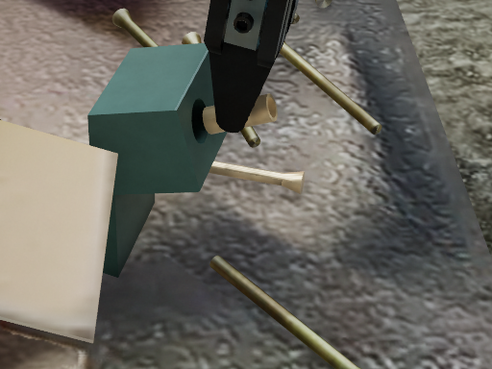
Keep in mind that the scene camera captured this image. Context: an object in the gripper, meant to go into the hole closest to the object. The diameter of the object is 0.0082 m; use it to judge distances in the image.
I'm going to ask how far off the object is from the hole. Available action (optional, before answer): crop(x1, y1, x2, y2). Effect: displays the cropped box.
crop(150, 80, 280, 210)
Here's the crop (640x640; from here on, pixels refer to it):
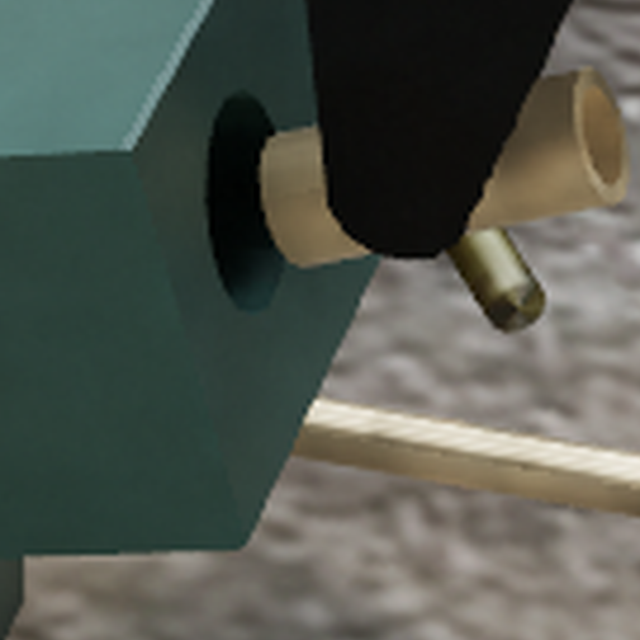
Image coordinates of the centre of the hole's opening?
(247, 203)
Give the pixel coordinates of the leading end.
(290, 200)
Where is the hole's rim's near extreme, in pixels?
(205, 205)
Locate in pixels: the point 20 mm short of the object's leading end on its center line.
(591, 138)
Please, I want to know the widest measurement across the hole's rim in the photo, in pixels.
223 px
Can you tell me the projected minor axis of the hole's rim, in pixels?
81 px
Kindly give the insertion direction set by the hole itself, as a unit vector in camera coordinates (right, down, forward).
[-0.95, 0.03, 0.32]
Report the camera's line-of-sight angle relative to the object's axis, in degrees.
66°
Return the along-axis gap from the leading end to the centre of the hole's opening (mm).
2.7 mm
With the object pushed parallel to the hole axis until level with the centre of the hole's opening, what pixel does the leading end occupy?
(249, 202)
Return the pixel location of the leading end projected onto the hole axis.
(288, 200)
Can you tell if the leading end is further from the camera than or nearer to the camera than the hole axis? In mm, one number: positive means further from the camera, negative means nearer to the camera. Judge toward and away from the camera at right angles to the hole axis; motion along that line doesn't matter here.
+0.2
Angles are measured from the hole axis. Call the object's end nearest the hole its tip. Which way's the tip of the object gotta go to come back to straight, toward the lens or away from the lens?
Toward
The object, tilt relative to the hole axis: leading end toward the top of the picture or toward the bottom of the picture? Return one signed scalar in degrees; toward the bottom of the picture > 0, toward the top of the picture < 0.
+8
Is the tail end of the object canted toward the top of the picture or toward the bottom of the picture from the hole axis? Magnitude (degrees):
Up, 8°
